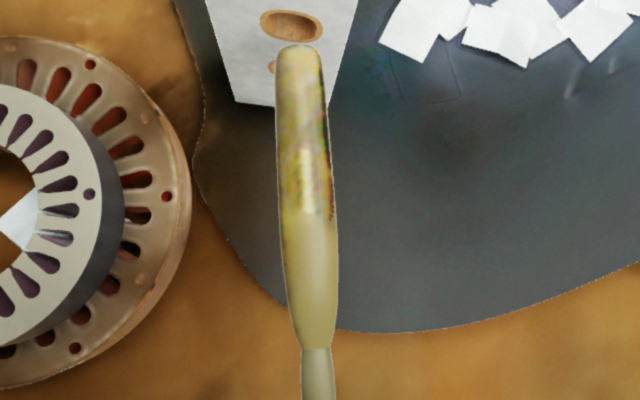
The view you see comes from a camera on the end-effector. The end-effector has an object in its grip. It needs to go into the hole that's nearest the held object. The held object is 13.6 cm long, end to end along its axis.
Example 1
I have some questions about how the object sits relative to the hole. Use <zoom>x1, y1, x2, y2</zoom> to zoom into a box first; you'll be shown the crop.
<zoom>120, 0, 410, 290</zoom>
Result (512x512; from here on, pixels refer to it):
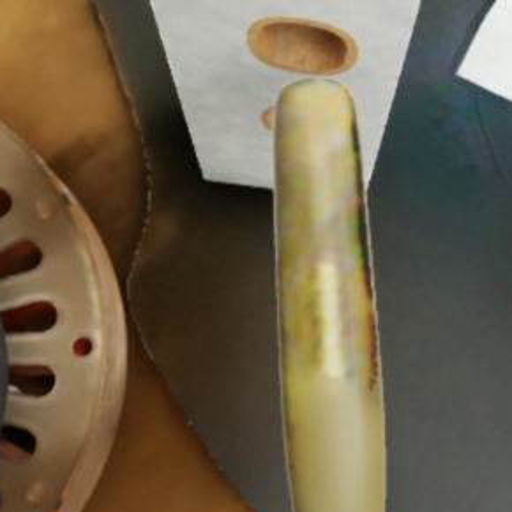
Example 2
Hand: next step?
Swing the object's back end 9° to the left, pivoting on its leading end. Move the object 2.4 mm to the left and 4.4 mm away from the viewer. Then slide it straight in.
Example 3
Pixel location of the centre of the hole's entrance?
(302, 48)
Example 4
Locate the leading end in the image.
(313, 90)
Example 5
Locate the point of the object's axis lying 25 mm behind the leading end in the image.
(323, 258)
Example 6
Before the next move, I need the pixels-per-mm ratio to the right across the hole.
6.7
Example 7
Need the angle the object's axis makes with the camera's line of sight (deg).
62
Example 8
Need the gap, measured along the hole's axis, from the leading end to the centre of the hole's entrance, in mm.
8.9
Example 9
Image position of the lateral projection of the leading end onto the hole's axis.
(295, 102)
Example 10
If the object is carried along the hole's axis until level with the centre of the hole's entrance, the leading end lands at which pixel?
(320, 33)
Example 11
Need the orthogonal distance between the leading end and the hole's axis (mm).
5.0
